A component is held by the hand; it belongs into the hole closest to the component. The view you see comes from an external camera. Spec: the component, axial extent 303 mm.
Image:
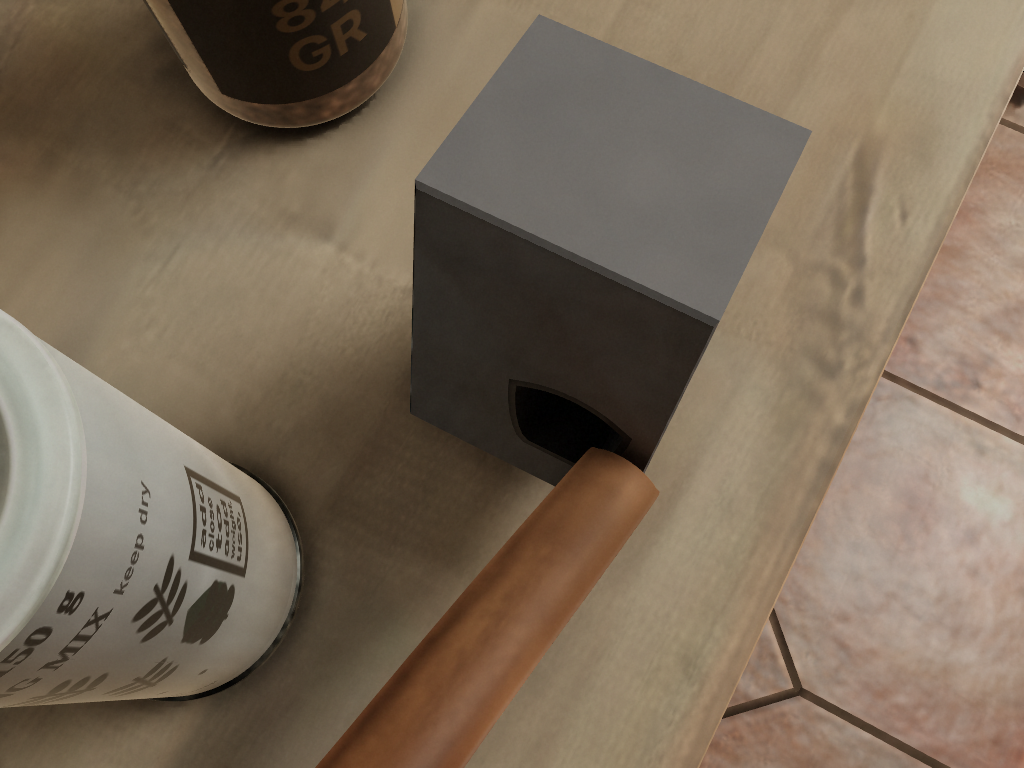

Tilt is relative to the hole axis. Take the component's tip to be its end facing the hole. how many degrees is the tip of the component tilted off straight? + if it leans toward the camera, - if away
-8°

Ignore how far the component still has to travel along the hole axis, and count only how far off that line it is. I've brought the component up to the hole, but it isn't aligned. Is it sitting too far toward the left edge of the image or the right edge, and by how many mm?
The right edge, 11 mm

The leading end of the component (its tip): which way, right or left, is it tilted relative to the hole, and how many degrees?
Right, 10°

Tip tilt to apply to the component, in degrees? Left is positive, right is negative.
+10°

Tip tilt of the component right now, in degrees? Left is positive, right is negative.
-10°

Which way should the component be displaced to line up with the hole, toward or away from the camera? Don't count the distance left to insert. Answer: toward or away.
toward

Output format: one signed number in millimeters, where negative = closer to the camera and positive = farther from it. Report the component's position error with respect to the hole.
2

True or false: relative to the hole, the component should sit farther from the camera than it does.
False
